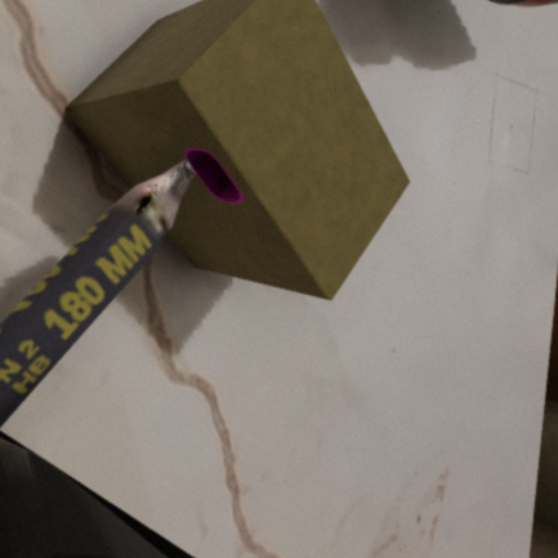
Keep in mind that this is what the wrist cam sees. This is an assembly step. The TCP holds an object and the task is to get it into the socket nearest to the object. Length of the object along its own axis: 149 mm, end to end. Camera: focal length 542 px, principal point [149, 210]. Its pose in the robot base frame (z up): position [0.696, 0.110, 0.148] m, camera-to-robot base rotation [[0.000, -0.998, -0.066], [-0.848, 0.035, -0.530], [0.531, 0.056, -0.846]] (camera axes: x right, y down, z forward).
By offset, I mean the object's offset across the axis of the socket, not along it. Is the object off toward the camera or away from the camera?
toward the camera

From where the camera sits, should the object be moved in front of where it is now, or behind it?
behind

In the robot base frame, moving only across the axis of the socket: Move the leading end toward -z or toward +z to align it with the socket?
-z

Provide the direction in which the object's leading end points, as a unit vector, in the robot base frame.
[0.67, -0.74, 0.03]

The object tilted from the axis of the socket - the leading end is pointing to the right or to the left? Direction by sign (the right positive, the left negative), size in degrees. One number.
1.2

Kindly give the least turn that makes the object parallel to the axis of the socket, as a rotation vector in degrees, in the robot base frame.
[1, 1, 0]

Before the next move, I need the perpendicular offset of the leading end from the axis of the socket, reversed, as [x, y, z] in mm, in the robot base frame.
[-6.7, -6.3, -5.8]

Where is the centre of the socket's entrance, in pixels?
[213, 176]

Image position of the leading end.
[190, 166]

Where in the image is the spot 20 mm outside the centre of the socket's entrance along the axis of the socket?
[161, 237]

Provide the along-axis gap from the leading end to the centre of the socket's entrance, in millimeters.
6.7 mm

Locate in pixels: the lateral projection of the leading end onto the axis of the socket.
[196, 196]

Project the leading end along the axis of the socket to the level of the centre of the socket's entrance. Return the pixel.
[208, 146]
